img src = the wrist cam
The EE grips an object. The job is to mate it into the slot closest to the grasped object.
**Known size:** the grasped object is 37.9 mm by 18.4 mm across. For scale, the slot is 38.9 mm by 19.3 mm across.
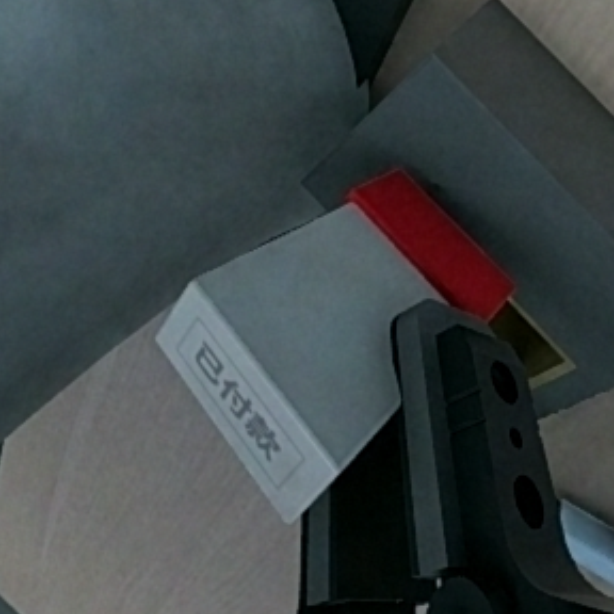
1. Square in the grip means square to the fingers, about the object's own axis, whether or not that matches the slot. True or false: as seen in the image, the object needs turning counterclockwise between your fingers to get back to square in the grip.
False
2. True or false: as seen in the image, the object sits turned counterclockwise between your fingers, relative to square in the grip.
True
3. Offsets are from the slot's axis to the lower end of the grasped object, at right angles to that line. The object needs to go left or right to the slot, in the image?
Right
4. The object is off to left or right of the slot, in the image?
Left
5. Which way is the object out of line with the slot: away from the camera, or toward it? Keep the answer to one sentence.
It is out of line toward the camera.
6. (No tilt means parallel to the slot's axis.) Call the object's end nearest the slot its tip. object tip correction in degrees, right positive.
-10
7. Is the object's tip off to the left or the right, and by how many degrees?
The right, 10°
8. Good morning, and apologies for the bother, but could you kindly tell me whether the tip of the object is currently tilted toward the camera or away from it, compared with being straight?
Away
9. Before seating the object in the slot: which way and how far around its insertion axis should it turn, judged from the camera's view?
clockwise 11°
